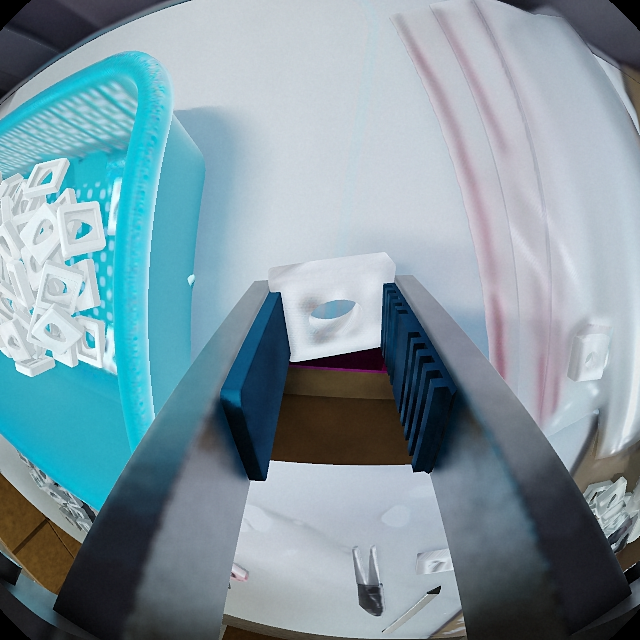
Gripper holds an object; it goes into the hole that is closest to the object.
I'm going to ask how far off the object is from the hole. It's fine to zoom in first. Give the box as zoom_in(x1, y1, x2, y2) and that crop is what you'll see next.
zoom_in(220, 200, 470, 450)
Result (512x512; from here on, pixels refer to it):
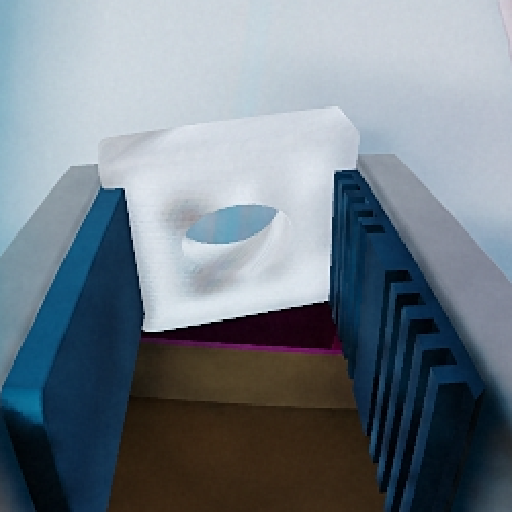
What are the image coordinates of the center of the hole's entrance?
(235, 317)
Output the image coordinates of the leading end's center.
(236, 303)
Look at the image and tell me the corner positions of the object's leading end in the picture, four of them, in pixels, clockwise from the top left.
(137, 304), (322, 272), (336, 301), (142, 336)
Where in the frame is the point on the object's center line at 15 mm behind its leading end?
(233, 224)
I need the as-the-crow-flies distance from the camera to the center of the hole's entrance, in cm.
9.6 cm
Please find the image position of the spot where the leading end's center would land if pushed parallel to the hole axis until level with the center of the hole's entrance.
(234, 318)
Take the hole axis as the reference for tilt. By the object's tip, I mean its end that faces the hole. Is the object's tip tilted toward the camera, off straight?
No.
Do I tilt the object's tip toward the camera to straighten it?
Yes.
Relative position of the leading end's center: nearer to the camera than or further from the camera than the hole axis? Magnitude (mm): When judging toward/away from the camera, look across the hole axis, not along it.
0.4 mm nearer
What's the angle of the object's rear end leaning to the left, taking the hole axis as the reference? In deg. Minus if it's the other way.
7.4
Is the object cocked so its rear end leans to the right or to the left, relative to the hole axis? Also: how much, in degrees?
7.4° left
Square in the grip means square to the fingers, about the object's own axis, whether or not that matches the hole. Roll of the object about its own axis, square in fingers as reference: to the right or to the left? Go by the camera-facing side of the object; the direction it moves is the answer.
right
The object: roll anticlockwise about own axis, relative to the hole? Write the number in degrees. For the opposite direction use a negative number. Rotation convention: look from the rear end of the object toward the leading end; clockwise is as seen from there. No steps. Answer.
11.0
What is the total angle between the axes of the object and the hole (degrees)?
10.6
